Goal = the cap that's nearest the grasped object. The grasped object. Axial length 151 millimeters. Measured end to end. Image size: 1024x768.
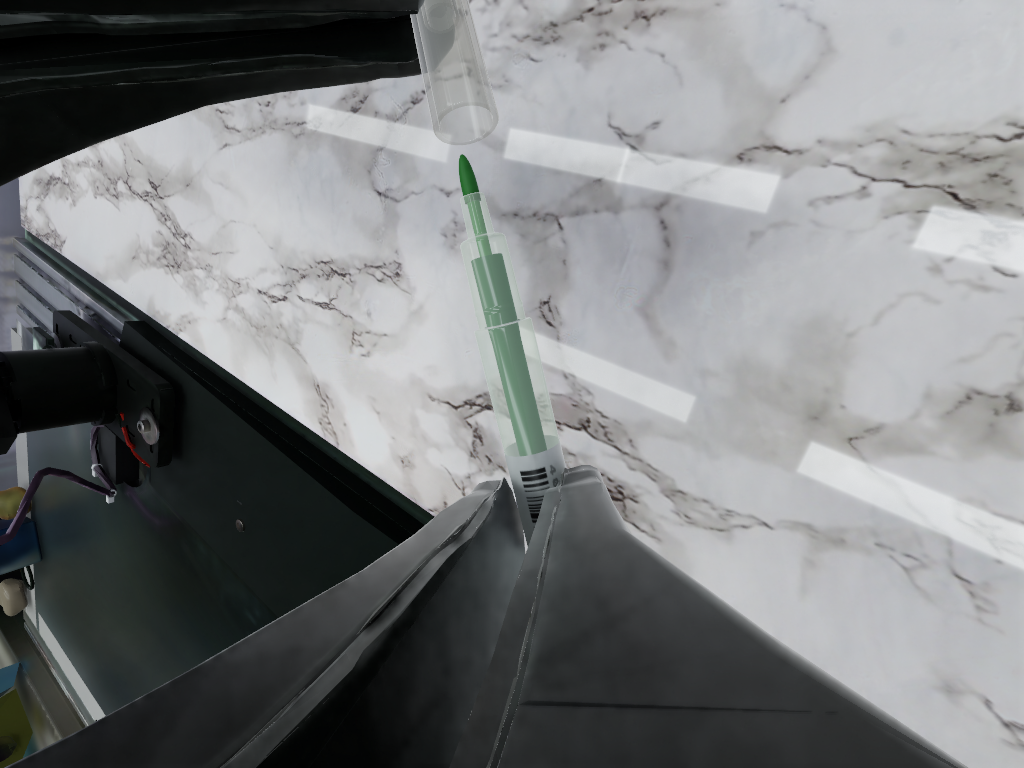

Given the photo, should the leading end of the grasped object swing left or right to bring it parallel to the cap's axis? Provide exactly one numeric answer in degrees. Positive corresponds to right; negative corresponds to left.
0
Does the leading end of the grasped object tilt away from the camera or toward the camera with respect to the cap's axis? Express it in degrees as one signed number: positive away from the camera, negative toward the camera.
-17
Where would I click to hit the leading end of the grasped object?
[461, 154]
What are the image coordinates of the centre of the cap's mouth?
[466, 124]
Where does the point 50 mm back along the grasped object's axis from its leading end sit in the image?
[533, 454]
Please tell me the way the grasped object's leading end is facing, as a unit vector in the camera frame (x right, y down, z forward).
[-0.23, -0.96, -0.18]
